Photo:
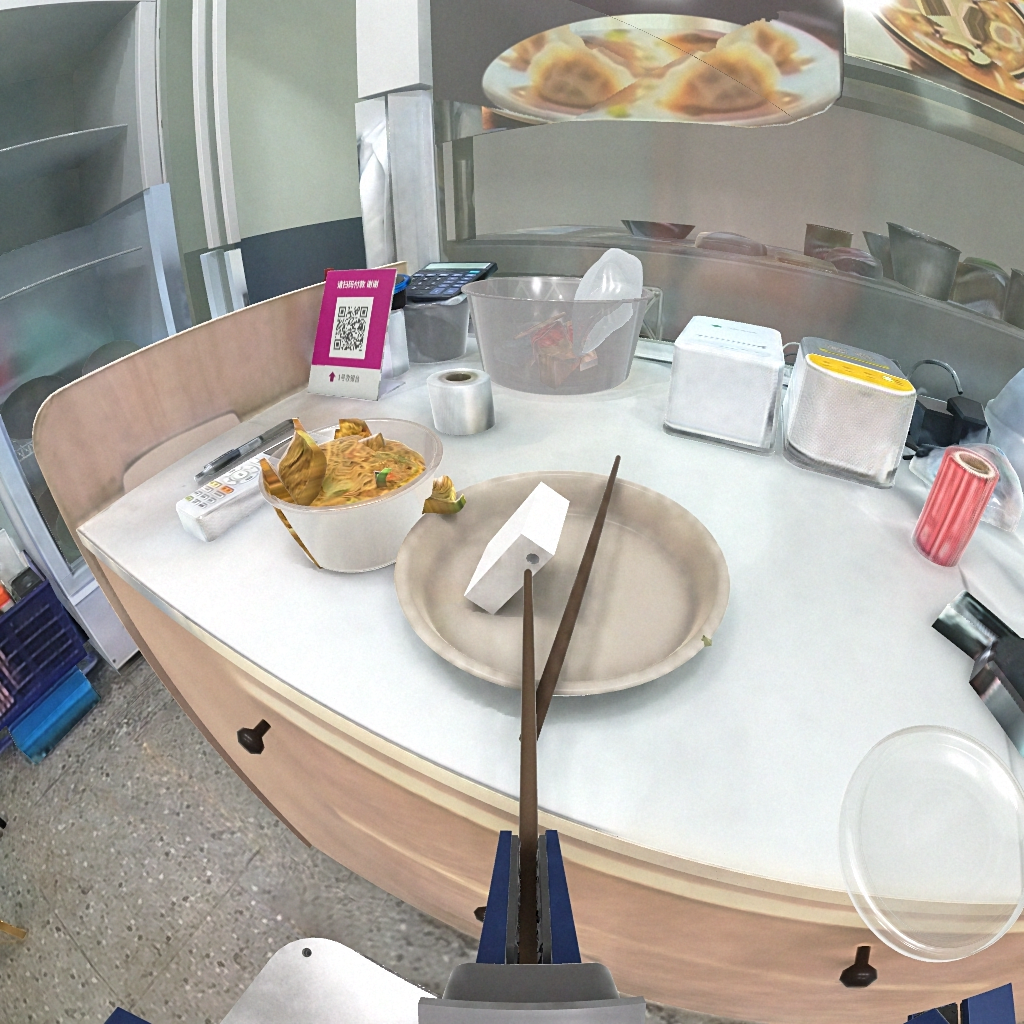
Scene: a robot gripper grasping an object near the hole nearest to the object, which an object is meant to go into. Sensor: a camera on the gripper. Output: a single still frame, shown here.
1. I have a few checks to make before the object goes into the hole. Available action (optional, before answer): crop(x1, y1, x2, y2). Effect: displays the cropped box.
crop(480, 540, 580, 640)
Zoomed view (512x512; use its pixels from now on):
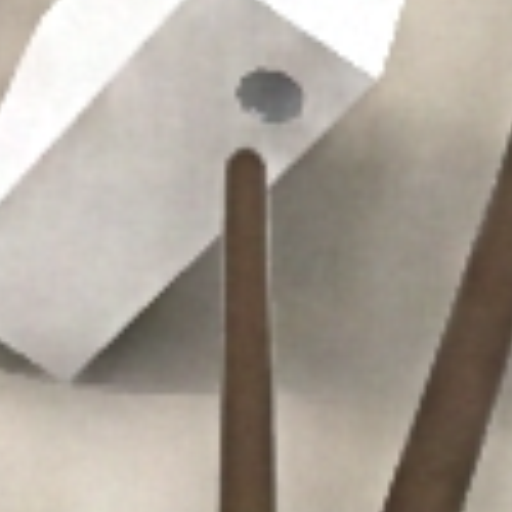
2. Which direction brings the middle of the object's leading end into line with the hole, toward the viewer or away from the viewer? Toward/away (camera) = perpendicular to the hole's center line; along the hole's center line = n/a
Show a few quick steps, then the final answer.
Leading end at (245, 155), hole at (270, 96)
Gap along the axis ≈ 12.6 mm
Pushed straight in, it lands at (273, 73)
Its miss has a component of 23.3 px toward the viewer
Scale that way ≈ 7.63 px/mm
Offset = 23.3 / 7.63 = 3.1 mm
Final answer: away
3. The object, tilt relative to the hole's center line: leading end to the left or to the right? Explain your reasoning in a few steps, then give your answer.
Leading end at (245, 155)
30 mm back along its center line: (247, 411)
If it were straight, that would be at (168, 377)
The difference has a component of 85.6 px to the right
At about 11.53 px/mm, that's 85.6 / 11.53 = 7.4 mm
Its rear end leans asin(7.4 / 30) = 14° that way, so its leading end points to the left
Final answer: left
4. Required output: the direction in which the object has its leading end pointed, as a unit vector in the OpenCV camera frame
[0.02, -0.67, 0.74]
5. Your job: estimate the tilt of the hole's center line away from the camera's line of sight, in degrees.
41
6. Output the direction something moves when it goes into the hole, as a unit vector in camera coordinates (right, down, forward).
[0.24, -0.55, 0.80]
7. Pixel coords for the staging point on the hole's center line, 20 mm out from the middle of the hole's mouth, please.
(224, 230)
